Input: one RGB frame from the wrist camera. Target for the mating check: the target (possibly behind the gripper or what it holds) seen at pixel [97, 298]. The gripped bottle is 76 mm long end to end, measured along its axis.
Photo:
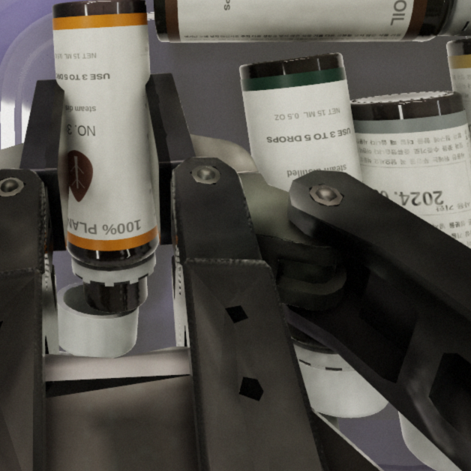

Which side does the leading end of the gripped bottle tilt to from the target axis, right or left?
right

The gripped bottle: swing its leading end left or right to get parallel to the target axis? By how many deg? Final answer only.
left, 7 degrees

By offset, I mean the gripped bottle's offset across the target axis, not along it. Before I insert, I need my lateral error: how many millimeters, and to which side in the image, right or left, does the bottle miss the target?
4.7 mm, right

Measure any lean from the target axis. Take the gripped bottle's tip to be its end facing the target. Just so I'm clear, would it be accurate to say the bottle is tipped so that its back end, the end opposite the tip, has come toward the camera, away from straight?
Yes

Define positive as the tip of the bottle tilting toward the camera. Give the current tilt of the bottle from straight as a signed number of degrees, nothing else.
-4

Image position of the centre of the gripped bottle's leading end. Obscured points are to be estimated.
x=115, y=296

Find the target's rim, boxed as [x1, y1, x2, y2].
[63, 284, 131, 315]

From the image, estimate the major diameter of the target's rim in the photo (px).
69 px

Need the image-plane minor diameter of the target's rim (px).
31 px

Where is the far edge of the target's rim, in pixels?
x=98, y=284

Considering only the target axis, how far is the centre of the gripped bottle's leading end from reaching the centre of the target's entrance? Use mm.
1.3 mm

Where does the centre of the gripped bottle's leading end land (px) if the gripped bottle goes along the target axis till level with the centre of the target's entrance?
x=115, y=301

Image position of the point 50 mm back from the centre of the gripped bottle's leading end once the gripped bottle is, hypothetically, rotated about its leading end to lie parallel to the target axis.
x=127, y=102
